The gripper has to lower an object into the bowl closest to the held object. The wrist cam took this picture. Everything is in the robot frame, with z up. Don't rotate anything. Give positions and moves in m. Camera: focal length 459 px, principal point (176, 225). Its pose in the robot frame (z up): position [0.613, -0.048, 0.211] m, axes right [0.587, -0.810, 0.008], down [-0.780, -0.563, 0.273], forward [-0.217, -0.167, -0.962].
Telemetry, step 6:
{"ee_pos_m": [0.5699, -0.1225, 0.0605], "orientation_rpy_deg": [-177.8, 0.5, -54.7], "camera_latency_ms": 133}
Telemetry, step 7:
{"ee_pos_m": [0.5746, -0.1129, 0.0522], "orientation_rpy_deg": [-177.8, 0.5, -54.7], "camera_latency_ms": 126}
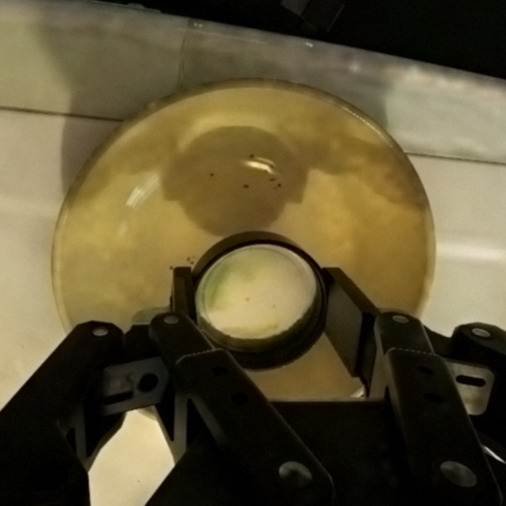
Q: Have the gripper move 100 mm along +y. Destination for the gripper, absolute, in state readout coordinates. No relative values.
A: [0.5746, -0.0129, 0.0522]
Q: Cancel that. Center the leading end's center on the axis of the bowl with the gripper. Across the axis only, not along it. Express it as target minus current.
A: [0.0024, 0.0060, 0.0000]
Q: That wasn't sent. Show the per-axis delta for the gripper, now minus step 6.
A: [0.0047, 0.0096, -0.0083]
